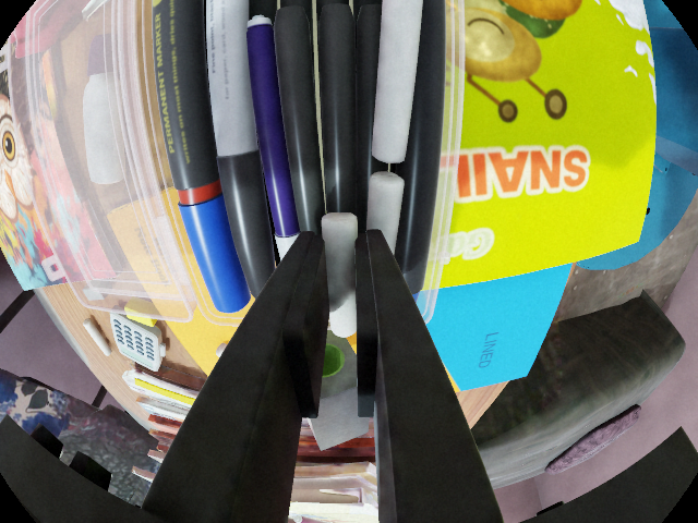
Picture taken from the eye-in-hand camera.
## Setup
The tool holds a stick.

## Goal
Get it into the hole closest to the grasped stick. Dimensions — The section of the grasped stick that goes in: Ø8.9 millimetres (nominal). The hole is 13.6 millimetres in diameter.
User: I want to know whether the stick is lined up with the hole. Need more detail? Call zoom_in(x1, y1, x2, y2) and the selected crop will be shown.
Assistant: zoom_in(270, 230, 440, 400)
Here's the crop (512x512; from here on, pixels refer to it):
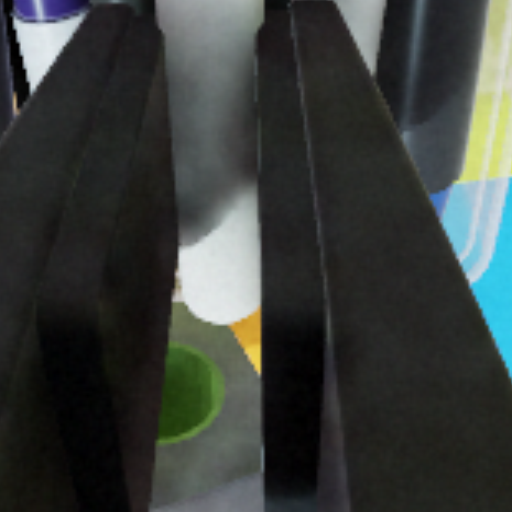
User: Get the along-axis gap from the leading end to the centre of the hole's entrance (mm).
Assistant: 15.1
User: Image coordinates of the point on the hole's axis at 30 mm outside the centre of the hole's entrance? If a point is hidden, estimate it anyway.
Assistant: (132, 194)
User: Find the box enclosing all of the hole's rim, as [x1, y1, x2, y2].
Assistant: [99, 346, 217, 438]
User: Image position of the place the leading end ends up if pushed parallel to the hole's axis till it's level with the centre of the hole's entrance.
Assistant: (228, 388)
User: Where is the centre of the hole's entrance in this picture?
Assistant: (158, 390)
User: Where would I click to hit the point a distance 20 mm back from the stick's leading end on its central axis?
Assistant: (216, 131)
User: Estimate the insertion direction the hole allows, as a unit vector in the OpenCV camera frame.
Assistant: [0.02, 0.84, 0.55]
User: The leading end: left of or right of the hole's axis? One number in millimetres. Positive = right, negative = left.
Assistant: 8.0
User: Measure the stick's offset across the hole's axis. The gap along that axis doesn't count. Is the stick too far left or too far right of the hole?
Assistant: right
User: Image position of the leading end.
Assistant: (224, 301)
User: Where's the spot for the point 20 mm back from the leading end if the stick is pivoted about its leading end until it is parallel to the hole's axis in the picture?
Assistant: (217, 146)
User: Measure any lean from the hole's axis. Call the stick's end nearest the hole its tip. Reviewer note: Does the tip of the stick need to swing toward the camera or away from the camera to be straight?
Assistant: The tip needs to swing 7° away from the camera.
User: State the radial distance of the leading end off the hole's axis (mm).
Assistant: 8.0
